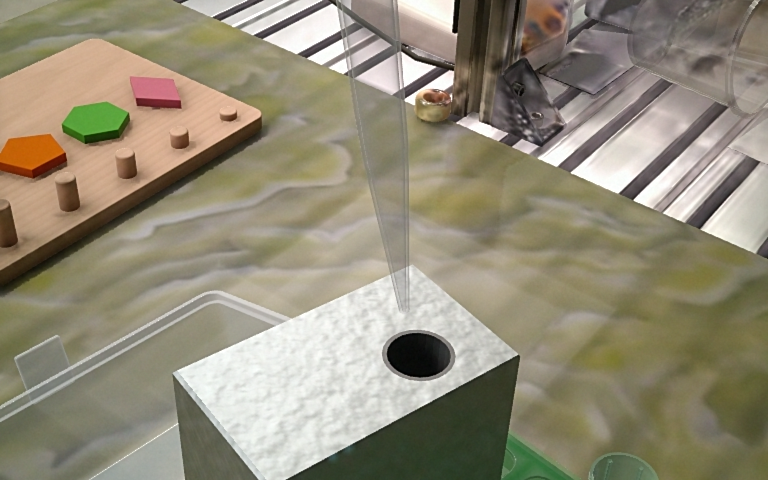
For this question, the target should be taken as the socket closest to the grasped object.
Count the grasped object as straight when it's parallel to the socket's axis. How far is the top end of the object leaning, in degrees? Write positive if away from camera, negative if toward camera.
+3°

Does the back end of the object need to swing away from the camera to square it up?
No

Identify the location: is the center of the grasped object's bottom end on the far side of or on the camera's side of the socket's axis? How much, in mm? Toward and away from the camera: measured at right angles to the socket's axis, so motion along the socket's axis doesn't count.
far side, 2 mm

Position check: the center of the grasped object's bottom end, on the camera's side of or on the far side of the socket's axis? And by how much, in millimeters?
far side, 2 mm

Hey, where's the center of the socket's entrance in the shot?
[418, 354]

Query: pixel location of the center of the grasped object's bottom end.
[404, 310]

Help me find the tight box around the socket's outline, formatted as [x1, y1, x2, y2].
[386, 332, 450, 377]

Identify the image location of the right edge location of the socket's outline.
[450, 357]

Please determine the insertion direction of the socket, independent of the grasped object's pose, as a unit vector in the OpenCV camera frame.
[-0.04, 0.79, 0.61]

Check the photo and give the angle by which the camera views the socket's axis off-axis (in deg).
46°

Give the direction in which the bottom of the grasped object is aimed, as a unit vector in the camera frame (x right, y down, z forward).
[0.11, 0.82, 0.57]

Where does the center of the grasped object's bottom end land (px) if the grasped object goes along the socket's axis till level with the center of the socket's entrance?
[402, 346]

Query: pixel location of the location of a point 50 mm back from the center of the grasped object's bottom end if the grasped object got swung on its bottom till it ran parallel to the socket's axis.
[419, 82]
